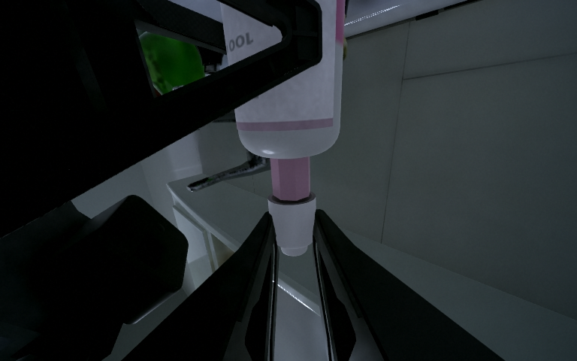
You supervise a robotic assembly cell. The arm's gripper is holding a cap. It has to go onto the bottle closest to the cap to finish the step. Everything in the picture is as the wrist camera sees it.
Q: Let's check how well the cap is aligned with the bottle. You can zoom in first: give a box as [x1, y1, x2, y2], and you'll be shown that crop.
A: [210, 160, 320, 270]
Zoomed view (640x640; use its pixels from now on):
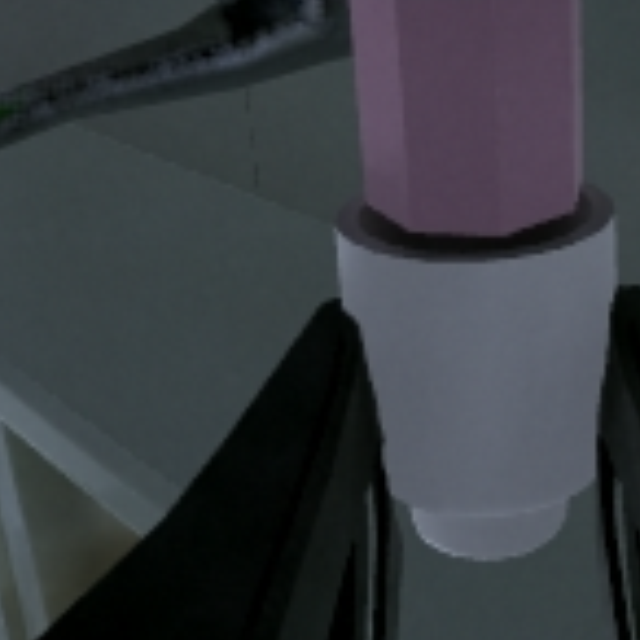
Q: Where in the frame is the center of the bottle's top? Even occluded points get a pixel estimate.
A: (476, 190)
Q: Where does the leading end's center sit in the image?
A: (474, 209)
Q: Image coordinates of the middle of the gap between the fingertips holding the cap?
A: (480, 356)
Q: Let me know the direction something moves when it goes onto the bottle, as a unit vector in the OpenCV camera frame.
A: [-0.05, -0.94, -0.34]
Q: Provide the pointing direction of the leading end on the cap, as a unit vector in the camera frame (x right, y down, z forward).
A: [-0.05, -0.97, -0.25]
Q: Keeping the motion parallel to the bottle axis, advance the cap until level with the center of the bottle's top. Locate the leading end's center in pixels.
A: (473, 190)
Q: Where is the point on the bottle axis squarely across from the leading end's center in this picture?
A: (477, 209)
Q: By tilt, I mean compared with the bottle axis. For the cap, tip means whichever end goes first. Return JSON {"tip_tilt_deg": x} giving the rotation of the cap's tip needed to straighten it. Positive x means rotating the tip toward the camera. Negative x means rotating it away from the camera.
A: {"tip_tilt_deg": 5.2}
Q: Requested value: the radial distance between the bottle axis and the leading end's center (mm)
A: 0 mm
